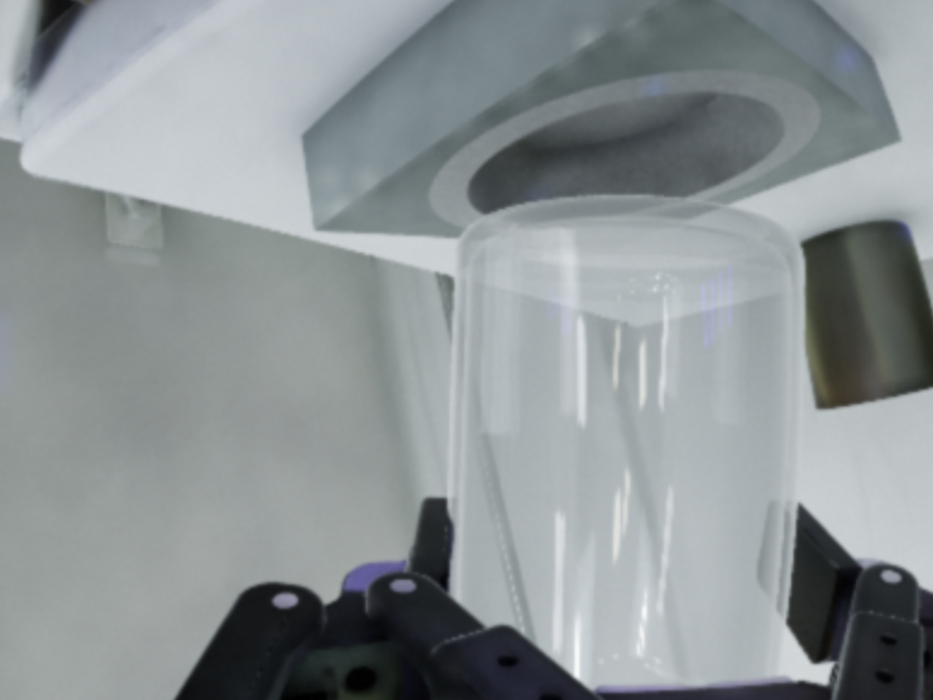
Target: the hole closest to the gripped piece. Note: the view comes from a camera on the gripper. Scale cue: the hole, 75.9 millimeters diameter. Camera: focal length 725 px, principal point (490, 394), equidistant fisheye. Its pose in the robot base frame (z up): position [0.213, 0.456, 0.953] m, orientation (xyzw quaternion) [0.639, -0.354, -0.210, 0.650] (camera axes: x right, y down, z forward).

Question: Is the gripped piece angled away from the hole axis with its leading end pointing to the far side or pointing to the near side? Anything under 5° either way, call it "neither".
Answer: neither

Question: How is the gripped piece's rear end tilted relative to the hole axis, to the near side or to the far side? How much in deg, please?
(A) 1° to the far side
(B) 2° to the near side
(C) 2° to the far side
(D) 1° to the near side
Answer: C

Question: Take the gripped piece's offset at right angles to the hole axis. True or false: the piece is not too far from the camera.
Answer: True

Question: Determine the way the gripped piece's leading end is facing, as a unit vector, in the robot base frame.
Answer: [0.22, -0.09, -0.97]

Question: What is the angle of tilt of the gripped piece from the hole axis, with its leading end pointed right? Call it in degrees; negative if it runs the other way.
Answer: 13

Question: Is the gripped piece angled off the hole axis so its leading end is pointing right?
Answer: Yes

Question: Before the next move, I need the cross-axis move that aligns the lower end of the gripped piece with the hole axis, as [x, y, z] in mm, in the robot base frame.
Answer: [-2.4, -9.6, 0.0]

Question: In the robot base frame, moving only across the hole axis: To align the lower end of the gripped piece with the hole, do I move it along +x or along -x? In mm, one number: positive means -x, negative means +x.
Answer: 2

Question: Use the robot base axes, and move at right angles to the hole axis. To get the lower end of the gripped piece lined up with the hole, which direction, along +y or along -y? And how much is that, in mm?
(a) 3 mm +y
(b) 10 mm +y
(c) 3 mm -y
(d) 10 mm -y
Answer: d

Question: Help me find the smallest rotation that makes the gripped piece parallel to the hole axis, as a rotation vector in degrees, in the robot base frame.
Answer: [5, 13, 0]
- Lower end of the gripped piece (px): (629, 230)
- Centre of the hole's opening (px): (628, 168)
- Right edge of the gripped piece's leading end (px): (788, 234)
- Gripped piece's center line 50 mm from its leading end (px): (624, 463)
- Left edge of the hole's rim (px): (473, 207)
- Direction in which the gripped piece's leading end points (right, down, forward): [0.03, -1.00, -0.03]
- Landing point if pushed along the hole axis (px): (611, 158)
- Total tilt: 14°
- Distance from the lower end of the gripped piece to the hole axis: 10 mm
